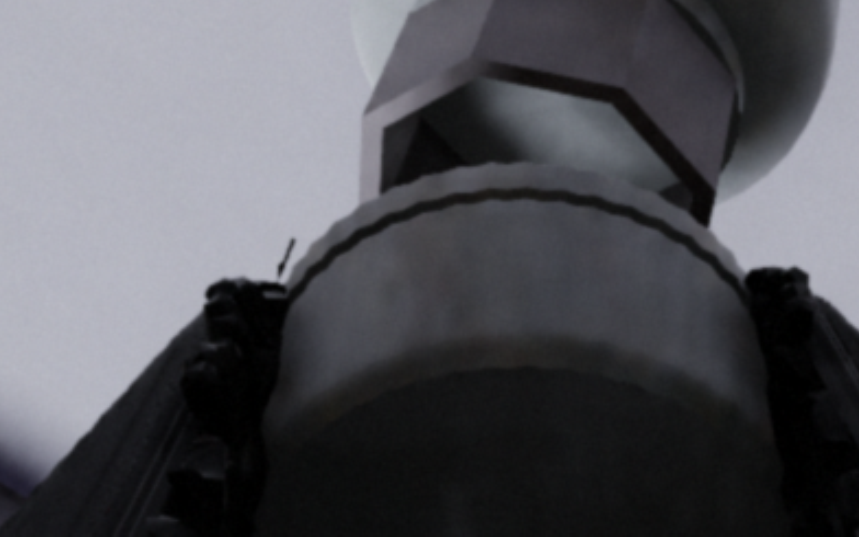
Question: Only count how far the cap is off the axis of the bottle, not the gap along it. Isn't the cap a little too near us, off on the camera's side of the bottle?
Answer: No

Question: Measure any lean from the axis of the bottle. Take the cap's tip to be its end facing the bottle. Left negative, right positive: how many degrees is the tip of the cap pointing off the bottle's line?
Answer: -11°

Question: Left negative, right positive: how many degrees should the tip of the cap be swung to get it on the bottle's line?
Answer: 11°

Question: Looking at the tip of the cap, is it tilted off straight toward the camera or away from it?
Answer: Away

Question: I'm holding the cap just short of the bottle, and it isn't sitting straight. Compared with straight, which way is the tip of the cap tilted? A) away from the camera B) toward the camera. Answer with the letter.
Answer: A

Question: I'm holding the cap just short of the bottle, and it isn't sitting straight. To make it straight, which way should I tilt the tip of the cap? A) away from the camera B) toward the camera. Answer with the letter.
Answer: B

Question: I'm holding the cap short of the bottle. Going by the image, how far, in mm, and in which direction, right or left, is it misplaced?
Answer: 2.0 mm, right
